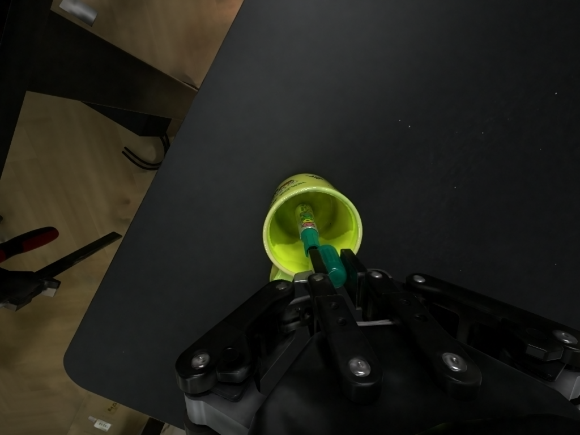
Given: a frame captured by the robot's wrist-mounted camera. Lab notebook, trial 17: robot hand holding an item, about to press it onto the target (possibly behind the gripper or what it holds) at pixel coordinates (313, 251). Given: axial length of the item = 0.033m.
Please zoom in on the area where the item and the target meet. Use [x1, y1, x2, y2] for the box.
[270, 210, 370, 310]
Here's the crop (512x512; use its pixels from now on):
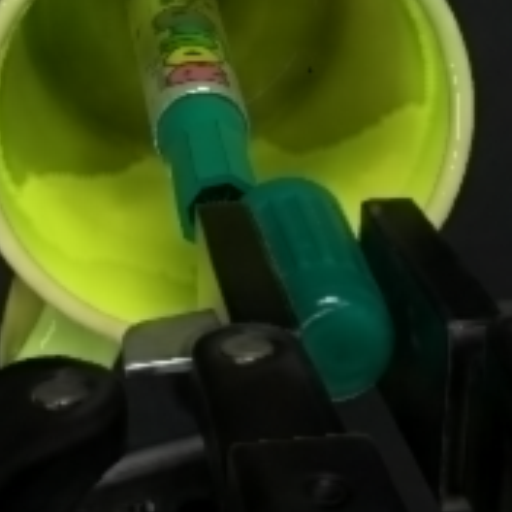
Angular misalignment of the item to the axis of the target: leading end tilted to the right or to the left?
Left
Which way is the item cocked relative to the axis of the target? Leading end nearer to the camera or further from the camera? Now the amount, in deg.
Further, 1°
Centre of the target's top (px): (221, 214)
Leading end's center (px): (285, 233)
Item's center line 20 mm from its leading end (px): (313, 301)
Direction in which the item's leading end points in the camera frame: [-0.04, -0.27, 0.96]
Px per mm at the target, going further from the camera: 6.3
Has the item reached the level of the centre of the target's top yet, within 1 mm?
No
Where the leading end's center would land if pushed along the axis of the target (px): (277, 211)
